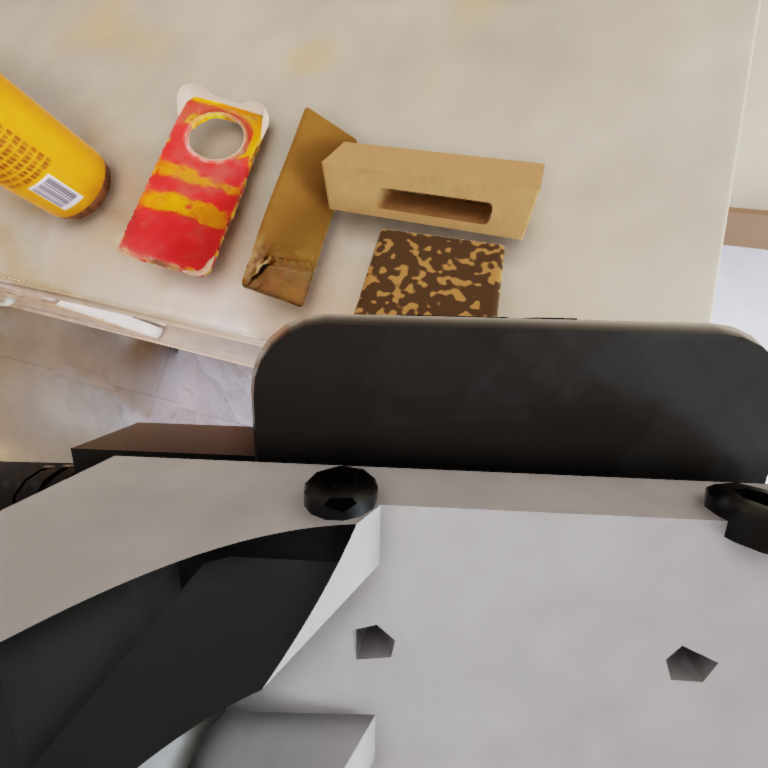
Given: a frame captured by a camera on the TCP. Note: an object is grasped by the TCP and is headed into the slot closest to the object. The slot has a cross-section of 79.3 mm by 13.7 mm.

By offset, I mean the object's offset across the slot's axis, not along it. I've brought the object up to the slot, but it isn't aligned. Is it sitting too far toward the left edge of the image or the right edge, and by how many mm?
The right edge, 17 mm

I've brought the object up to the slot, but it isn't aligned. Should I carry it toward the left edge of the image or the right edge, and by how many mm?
The left edge, 17 mm

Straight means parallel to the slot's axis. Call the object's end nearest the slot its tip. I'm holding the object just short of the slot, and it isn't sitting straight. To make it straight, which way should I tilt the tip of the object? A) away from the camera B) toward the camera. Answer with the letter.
A

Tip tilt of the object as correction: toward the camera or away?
As correction, the tip should be tilted 10° away from the camera.

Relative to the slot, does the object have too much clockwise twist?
Yes.

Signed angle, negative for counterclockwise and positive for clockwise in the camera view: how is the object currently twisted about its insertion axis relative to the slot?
3°

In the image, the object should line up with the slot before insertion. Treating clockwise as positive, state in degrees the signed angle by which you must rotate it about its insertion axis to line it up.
-3°

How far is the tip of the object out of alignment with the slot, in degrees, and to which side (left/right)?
10 degrees, left

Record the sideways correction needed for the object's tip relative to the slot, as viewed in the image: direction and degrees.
Right, 10°

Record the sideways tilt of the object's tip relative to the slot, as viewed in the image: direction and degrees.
Left, 10°

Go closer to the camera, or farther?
Closer.
